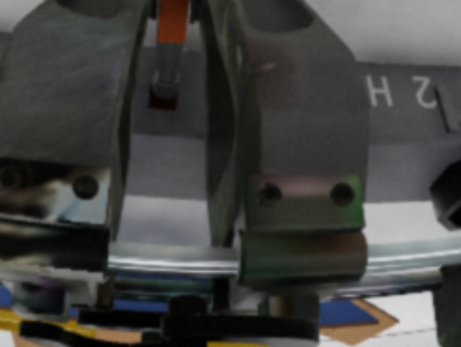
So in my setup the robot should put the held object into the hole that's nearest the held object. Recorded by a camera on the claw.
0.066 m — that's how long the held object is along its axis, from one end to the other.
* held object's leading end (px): [165, 90]
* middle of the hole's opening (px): [163, 97]
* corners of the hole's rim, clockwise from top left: [150, 84], [178, 87], [177, 110], [148, 108]
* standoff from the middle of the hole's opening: 1.4 mm
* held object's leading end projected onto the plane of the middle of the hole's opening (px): [165, 93]

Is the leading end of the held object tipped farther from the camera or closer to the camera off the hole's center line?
closer

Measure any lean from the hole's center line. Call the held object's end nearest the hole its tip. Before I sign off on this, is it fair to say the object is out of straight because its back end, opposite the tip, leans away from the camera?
Yes

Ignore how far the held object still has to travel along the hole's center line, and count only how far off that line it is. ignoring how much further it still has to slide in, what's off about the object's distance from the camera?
it's too far

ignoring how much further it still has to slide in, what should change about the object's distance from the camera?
make it closer
